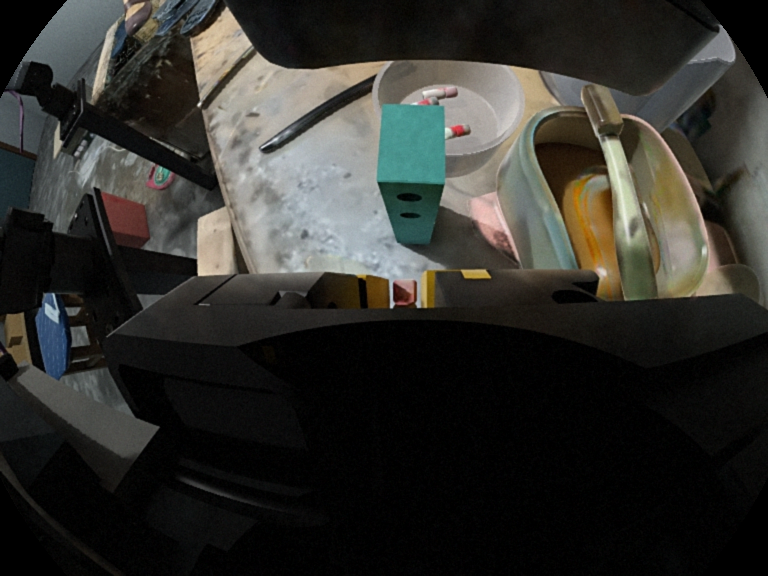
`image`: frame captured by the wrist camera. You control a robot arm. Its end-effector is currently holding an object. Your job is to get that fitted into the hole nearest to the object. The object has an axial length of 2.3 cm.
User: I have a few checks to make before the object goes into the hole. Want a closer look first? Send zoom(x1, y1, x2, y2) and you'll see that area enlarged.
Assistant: zoom(340, 180, 500, 340)
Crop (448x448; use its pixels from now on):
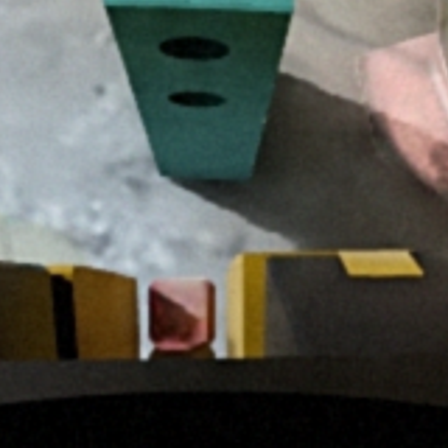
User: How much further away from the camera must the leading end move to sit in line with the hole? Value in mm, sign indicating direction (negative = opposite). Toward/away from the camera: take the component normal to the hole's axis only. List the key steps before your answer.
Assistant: Leading end at (181, 279), hole at (194, 49)
Gap along the axis ≈ 28.5 mm
Pushed straight in, it lands at (193, 54)
Its miss has a component of 5.1 px away from the camera
Scale that way ≈ 2.59 px/mm
Offset = 5.1 / 2.59 = 2.0 mm
Final answer: -2.0
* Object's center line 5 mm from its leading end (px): (182, 320)
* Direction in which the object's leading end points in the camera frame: [-0.02, -1.00, -0.08]
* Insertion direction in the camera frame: [0.06, -1.00, 0.03]
